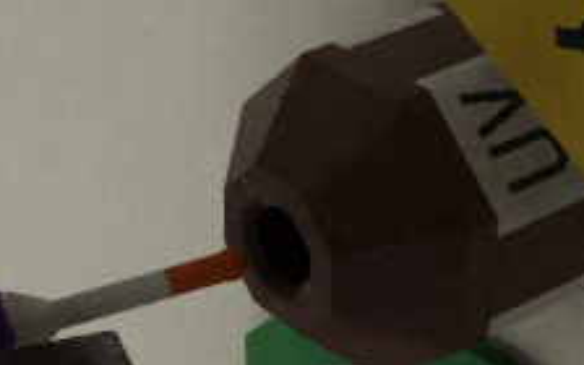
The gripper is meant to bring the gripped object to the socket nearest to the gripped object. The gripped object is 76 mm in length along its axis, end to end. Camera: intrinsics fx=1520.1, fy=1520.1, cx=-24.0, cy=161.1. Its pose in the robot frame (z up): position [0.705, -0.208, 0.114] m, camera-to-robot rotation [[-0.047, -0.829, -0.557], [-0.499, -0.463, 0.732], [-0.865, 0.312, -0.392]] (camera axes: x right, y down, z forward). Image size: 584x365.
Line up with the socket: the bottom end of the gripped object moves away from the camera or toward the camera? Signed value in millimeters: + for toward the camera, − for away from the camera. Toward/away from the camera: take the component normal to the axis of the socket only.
3.8
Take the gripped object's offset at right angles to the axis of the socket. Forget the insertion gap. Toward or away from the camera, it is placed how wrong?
Too far away from the camera
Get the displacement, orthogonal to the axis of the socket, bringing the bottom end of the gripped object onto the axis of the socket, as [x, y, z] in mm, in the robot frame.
[2.5, -2.8, 0.0]
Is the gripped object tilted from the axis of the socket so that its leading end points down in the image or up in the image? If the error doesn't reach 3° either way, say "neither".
Down
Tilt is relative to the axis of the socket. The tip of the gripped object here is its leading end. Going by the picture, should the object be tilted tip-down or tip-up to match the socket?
tip-up
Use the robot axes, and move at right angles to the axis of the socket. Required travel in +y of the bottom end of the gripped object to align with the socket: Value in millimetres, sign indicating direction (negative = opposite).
-2.8
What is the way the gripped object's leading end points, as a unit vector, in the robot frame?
[0.02, -0.17, -0.98]
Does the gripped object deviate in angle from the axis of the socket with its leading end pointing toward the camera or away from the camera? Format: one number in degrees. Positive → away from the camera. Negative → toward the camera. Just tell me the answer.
-8
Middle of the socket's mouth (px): (275, 249)
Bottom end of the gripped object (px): (244, 260)
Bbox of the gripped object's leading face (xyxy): [237, 245, 252, 276]
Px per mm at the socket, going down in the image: 7.6
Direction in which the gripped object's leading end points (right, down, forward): [0.94, -0.24, 0.25]
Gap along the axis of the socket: 2.8 mm
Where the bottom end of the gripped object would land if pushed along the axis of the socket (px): (260, 253)
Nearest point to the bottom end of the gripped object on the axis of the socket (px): (258, 256)
